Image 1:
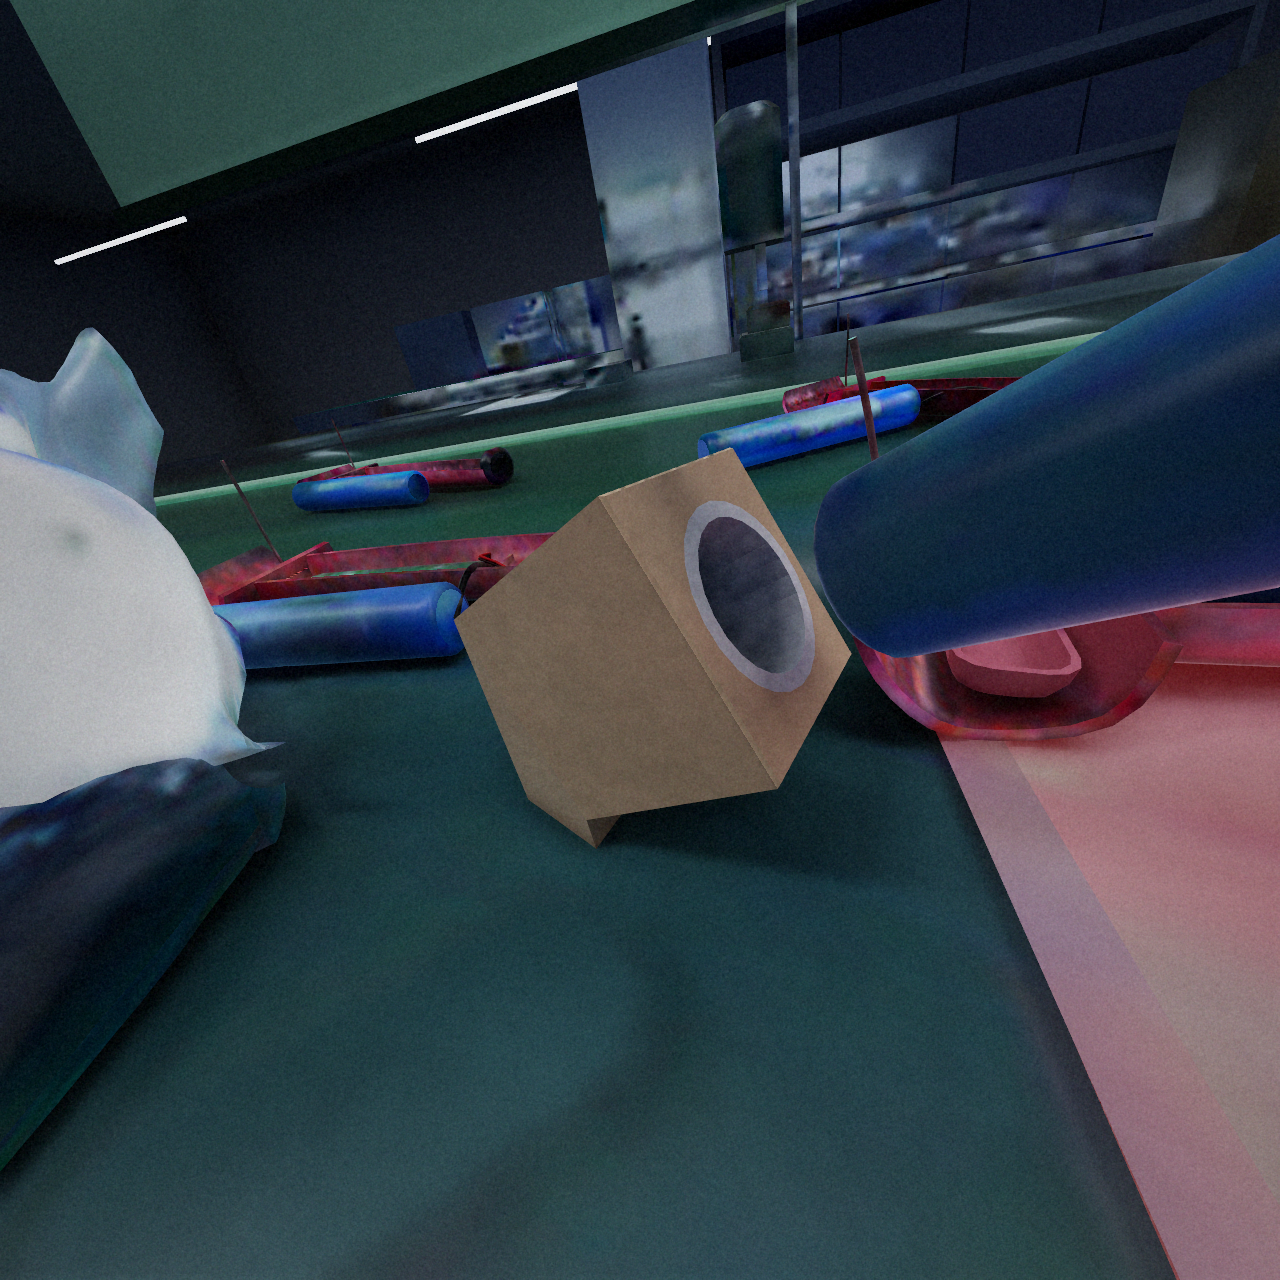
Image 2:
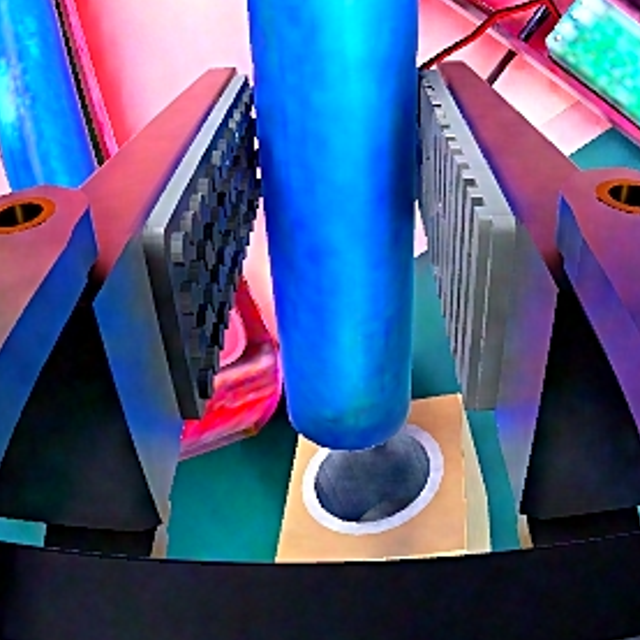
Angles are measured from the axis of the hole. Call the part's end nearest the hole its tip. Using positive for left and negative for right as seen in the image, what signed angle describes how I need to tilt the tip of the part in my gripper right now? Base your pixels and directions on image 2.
-13°

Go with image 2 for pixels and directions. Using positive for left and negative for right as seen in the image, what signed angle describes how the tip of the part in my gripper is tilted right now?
13°

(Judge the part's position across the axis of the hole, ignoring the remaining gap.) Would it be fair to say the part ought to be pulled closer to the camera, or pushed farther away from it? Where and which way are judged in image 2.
pulled
